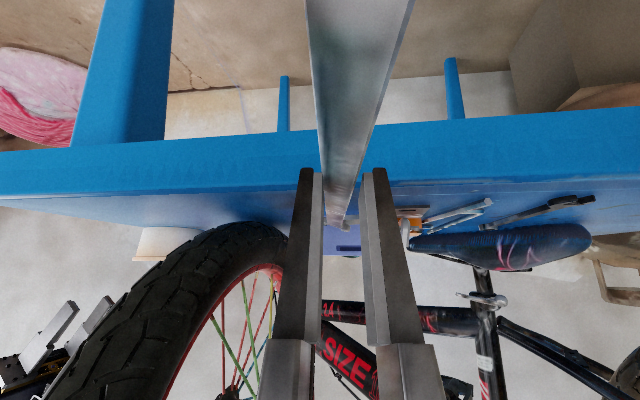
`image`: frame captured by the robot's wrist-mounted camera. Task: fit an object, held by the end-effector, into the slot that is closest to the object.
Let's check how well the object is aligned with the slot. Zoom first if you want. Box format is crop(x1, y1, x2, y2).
crop(290, 180, 390, 280)
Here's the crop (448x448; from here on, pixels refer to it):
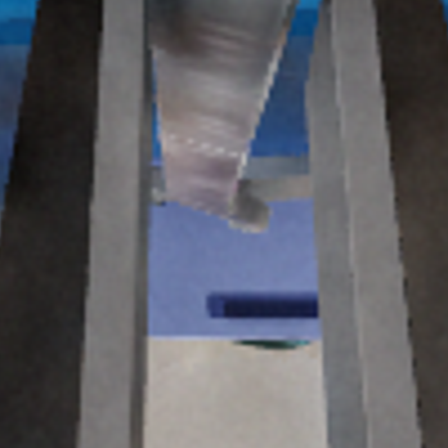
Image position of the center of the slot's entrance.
[268, 305]
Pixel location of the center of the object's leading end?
[198, 206]
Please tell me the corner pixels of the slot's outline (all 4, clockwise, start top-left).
[207, 293], [331, 293], [331, 318], [207, 318]
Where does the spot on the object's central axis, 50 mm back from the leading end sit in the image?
[202, 170]
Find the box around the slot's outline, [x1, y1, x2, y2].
[207, 293, 331, 318]
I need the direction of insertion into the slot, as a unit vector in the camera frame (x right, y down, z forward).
[0.17, 0.23, 0.96]
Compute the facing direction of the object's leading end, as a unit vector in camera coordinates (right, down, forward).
[0.04, 0.22, 0.98]
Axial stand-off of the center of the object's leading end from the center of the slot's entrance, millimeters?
Unclear when looking along the axis: probably 39 to 67 mm. A side view would help.
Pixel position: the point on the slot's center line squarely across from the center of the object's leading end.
[256, 295]
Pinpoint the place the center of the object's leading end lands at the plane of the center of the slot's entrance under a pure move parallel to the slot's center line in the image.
[220, 230]
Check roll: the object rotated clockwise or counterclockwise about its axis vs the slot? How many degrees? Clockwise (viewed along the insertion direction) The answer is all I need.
Clockwise, 17°
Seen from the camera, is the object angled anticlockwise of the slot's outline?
No
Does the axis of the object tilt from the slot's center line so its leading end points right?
No
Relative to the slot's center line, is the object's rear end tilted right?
Yes
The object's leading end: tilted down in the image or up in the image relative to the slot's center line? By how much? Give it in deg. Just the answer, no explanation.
Up, 1°
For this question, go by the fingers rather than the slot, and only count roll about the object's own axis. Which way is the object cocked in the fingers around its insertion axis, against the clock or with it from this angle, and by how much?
With the clock, 17°
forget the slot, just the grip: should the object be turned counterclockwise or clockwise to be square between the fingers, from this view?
counterclockwise
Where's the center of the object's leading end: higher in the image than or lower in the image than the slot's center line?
Higher
